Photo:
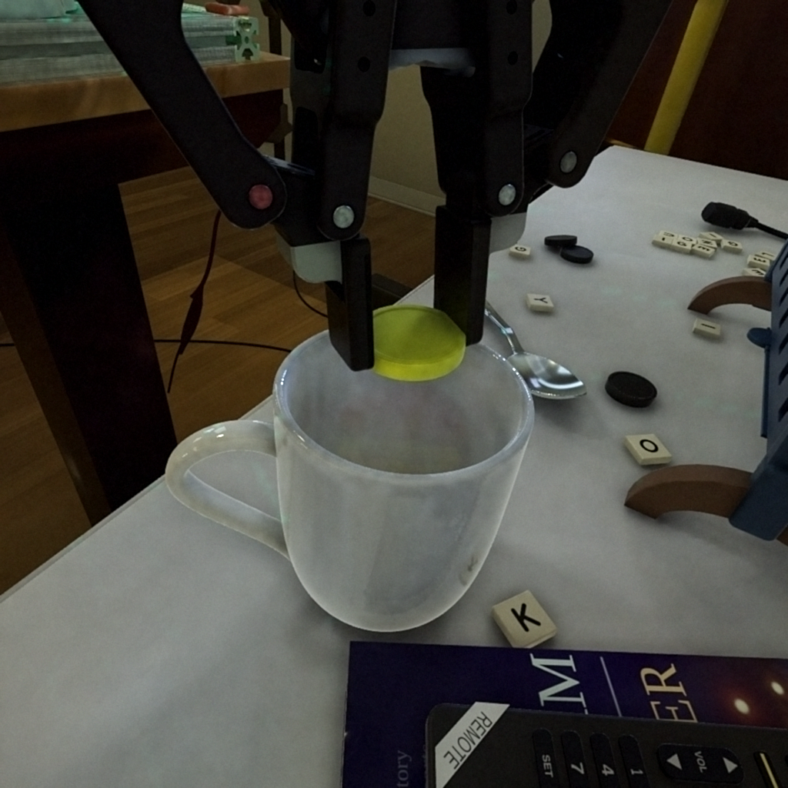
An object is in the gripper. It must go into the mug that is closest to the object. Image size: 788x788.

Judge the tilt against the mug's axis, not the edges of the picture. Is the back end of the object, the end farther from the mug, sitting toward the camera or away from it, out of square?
Toward the camera
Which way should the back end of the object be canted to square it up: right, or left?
It should be canted right.
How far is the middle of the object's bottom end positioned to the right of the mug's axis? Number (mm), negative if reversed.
0
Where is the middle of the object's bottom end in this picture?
[409, 348]
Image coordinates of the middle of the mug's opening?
[405, 385]
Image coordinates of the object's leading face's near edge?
[405, 381]
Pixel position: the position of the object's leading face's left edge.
[355, 343]
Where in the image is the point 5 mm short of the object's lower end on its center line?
[410, 334]
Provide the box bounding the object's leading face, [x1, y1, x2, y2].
[355, 319, 463, 381]
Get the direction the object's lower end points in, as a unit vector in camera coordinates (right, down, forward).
[-0.04, 0.77, 0.64]
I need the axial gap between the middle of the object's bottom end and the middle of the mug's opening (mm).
14
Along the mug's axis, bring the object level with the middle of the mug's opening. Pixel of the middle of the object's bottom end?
[404, 383]
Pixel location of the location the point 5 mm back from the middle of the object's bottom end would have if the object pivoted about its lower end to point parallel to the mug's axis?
[411, 334]
